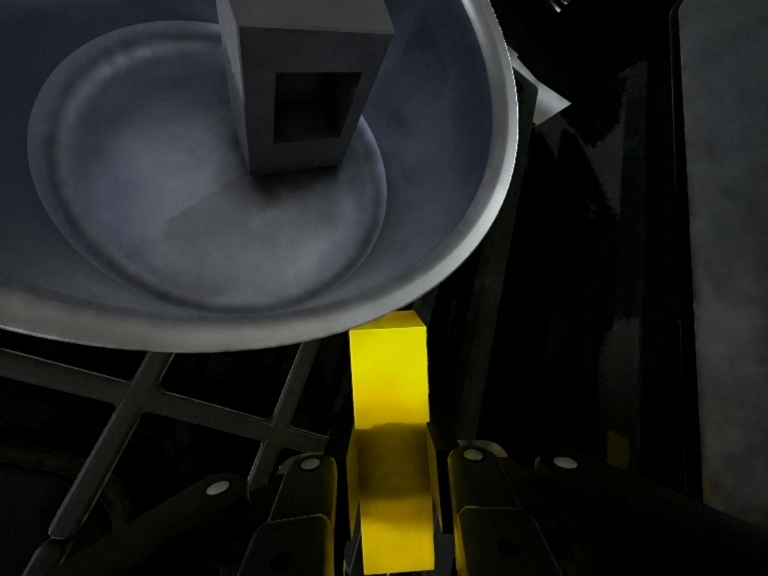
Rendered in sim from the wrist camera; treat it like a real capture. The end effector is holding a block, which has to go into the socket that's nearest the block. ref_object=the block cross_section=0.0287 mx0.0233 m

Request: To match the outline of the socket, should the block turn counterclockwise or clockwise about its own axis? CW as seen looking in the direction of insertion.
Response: clockwise
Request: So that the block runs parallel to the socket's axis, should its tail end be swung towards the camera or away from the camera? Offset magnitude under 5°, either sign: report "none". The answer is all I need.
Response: towards
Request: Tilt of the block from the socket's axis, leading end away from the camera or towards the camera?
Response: towards
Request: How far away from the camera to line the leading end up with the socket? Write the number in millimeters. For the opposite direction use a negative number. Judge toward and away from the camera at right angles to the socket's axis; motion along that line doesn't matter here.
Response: -3.0
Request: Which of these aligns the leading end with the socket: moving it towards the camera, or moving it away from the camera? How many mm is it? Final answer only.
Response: 3.0 mm towards
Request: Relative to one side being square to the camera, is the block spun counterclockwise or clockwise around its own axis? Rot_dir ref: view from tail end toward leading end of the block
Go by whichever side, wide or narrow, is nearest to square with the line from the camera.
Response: clockwise
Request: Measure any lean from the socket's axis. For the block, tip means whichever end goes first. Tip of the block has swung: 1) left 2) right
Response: 2
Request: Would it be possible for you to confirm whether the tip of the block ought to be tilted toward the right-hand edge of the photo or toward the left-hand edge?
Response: It ought to be tilted toward the left-hand edge.
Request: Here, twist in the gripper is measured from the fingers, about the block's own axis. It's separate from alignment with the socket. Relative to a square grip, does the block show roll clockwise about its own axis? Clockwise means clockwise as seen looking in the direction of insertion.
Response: yes
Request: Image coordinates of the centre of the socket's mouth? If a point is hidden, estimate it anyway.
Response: [313, 111]
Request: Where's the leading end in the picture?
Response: [386, 318]
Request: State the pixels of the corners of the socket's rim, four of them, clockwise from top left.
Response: [275, 72], [362, 72], [339, 137], [273, 143]
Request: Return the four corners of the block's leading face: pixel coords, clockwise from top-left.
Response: [355, 313], [414, 310], [426, 326], [349, 330]
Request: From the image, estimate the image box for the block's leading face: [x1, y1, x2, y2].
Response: [349, 310, 426, 330]
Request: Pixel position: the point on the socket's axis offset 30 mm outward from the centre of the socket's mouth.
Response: [341, 189]
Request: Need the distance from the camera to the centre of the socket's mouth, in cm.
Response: 12.7 cm
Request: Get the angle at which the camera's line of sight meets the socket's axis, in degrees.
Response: 55
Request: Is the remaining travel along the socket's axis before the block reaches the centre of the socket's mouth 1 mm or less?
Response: no
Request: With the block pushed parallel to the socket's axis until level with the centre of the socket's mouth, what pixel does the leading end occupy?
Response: [315, 116]
